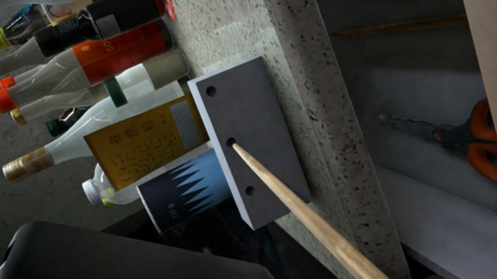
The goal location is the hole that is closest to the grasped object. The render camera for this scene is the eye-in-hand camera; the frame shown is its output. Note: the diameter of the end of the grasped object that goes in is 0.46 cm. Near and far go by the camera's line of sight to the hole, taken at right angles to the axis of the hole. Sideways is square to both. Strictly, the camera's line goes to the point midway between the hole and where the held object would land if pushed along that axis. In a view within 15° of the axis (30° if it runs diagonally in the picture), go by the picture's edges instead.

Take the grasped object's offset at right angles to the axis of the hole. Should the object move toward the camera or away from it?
away
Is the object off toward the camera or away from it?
toward
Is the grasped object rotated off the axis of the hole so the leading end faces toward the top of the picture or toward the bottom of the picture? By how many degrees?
4.6° up
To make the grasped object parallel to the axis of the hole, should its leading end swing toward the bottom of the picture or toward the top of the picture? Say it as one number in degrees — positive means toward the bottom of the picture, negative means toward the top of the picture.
4.6
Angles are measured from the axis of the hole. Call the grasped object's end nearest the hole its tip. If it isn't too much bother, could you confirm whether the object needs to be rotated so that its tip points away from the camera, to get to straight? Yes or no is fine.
No
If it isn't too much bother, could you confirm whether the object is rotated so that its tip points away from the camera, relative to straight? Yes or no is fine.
Yes
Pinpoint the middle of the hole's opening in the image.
[231, 142]
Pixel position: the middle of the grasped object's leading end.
[234, 145]
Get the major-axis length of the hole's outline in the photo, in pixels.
10
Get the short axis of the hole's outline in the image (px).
10
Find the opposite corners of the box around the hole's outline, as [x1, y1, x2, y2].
[226, 137, 236, 147]
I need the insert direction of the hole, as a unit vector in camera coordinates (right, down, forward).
[-0.31, -0.14, 0.94]
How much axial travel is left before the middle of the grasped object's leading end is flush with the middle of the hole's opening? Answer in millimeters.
15.6 mm
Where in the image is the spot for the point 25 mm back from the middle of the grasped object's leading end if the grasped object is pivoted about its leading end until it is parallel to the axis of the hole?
[244, 150]
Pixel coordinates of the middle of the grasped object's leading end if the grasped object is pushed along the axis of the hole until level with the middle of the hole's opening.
[228, 142]
